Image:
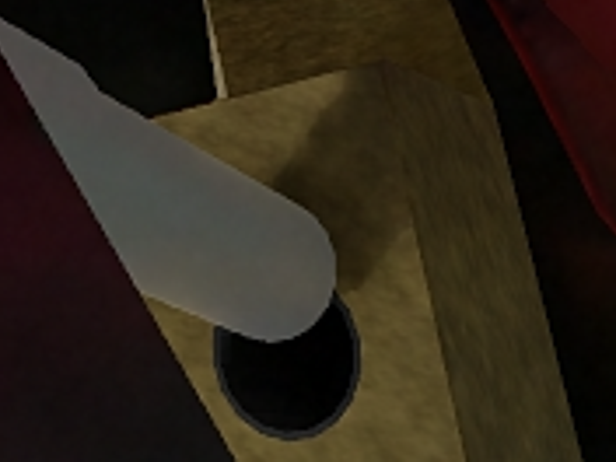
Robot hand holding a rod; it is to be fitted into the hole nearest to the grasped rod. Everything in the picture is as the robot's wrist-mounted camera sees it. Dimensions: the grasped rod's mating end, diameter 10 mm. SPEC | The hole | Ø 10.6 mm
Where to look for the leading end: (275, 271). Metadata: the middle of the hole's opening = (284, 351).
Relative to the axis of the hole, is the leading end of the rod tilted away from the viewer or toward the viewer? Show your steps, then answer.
Leading end at (275, 271)
30 mm back along its center line: (78, 174)
If it were straight, that would be at (44, 219)
The difference has a component of 26.0 px toward the viewer
At about 13.86 px/mm, that's 26.0 / 13.86 = 1.9 mm
Its rear end leans asin(1.9 / 30) = 4° that way, so its leading end points away from the viewer
Final answer: Away

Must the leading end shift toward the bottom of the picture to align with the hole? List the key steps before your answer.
Leading end at (275, 271), hole at (284, 351)
Gap along the axis ≈ 1.2 mm
Pushed straight in, it lands at (282, 272)
Its miss has a component of 77.3 px toward the top of the picture
Scale that way ≈ 14.67 px/mm
Offset = 77.3 / 14.67 = 5.3 mm
Final answer: Yes

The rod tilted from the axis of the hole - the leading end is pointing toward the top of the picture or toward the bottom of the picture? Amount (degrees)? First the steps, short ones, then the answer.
Leading end at (275, 271)
30 mm back along its center line: (78, 174)
If it were straight, that would be at (44, 219)
The difference has a component of 50.0 px toward the top of the picture
At about 17.21 px/mm, that's 50.0 / 17.21 = 2.9 mm
Its rear end leans asin(2.9 / 30) = 6° that way, so its leading end points toward the bottom of the picture
Final answer: Down, 6 degrees

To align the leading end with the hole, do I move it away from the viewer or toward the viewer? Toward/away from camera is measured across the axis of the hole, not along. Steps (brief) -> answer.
Leading end at (275, 271), hole at (284, 351)
Gap along the axis ≈ 1.2 mm
Pushed straight in, it lands at (282, 272)
Its miss has a component of 9.4 px away from the viewer
Scale that way ≈ 12.85 px/mm
Offset = 9.4 / 12.85 = 0.7 mm
Final answer: Toward
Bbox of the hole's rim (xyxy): [219, 274, 353, 431]
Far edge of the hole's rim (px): (218, 337)
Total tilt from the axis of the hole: 7 degrees
